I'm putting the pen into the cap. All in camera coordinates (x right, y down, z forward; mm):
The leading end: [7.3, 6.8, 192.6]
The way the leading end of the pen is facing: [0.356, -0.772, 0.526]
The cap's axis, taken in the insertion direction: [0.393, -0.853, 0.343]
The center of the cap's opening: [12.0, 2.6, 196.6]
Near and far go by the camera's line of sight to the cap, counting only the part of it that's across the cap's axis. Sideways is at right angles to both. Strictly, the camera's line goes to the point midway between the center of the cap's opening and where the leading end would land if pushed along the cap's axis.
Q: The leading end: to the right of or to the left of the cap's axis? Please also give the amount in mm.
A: 2.4 mm left
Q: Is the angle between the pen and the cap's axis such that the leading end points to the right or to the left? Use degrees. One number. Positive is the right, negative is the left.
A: -1
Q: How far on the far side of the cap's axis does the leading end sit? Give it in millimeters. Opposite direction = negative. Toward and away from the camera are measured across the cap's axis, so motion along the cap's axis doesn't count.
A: -1.9
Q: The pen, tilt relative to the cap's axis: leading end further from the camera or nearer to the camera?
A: Further
